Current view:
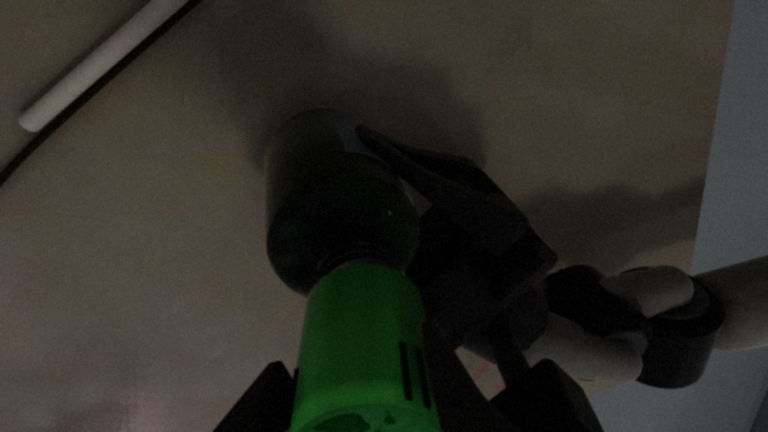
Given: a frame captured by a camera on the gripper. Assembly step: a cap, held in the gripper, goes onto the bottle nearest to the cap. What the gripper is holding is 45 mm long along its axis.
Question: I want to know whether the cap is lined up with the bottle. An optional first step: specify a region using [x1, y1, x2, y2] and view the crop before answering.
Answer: [260, 132, 560, 432]
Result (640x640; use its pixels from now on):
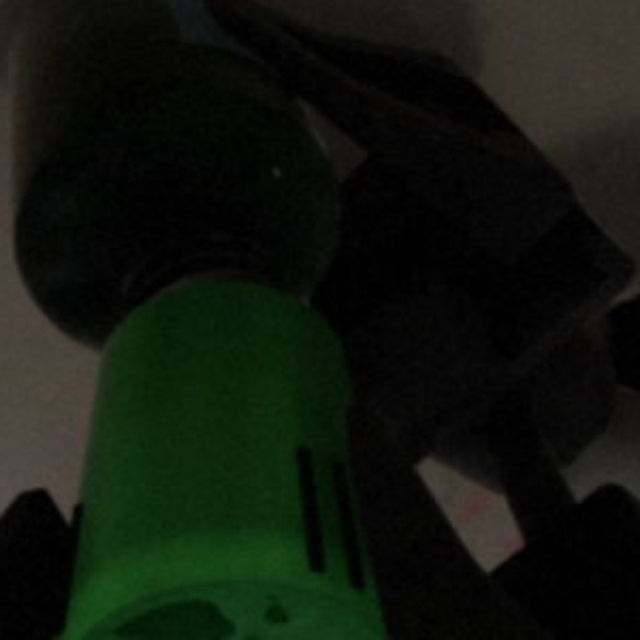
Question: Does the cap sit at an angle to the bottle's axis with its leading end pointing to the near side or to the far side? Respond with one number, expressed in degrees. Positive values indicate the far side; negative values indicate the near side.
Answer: 6
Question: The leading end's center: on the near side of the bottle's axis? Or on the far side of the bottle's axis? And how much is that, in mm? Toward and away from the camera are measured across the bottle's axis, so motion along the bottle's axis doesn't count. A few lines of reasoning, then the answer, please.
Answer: Leading end at (222,380), bottle at (212,336)
Gap along the axis ≈ 10.9 mm
Pushed straight on, it lands at (208,329)
Its miss has a component of 7.2 px to the near side
Scale that way ≈ 4.59 px/mm
Offset = 7.2 / 4.59 = 1.6 mm
=> 1.6 mm to the near side
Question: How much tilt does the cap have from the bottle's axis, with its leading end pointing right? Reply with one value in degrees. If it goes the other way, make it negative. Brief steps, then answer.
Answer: Leading end at (222,380)
30 mm back along its center line: (226,557)
If it were straight, that would be at (273,561)
The difference has a component of 44.1 px left
At about 8.52 px/mm, that's 44.1 / 8.52 = 5.2 mm
Its rear end leans asin(5.2 / 30) = 10° that way, so its leading end points right
=> 10
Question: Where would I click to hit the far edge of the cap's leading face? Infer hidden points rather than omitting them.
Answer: (244,465)
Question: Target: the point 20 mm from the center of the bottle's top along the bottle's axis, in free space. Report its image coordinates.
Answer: (240,433)
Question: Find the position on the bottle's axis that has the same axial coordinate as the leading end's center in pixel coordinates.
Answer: (226,386)
